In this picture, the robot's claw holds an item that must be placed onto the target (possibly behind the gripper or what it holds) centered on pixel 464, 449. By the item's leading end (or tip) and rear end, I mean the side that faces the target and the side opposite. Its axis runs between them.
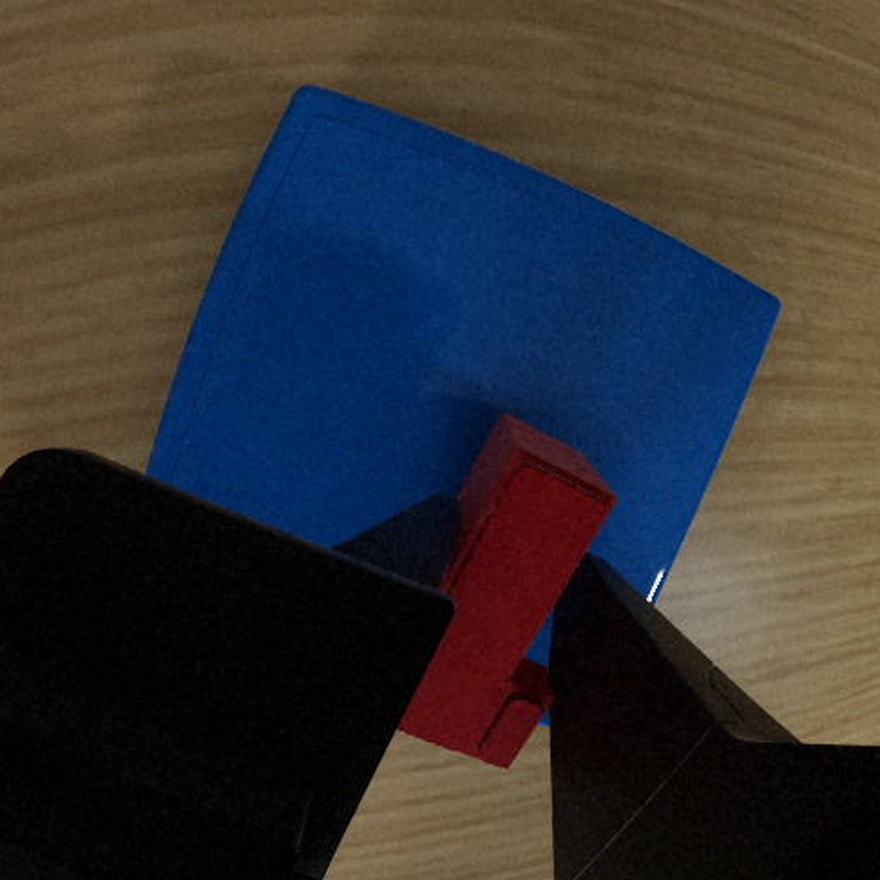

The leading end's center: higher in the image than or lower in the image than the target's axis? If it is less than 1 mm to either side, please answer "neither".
lower

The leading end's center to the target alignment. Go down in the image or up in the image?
up

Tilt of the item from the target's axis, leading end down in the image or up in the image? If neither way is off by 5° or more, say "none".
none

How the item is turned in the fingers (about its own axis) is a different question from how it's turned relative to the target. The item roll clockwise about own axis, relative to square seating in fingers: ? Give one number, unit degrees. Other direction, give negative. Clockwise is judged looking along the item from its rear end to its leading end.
3.4

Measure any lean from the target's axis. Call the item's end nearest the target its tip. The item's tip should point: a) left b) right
a

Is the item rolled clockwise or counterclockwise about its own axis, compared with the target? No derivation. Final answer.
clockwise

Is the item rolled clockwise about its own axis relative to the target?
yes
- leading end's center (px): [478, 546]
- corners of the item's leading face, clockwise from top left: [501, 411], [580, 451], [460, 664], [386, 633]
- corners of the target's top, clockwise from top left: [301, 65], [784, 306], [592, 740], [115, 635]
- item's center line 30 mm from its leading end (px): [487, 621]
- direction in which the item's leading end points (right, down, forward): [-0.11, -0.35, 0.93]
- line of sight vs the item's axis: 20.9°
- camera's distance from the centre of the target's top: 12.3 cm
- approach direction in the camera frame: [-0.31, -0.33, 0.89]
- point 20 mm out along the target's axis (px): [493, 474]
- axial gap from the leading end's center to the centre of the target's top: 0.53 cm
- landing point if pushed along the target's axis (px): [472, 537]
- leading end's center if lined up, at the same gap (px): [471, 455]
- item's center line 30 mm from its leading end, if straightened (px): [530, 614]
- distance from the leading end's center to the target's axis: 1.71 cm
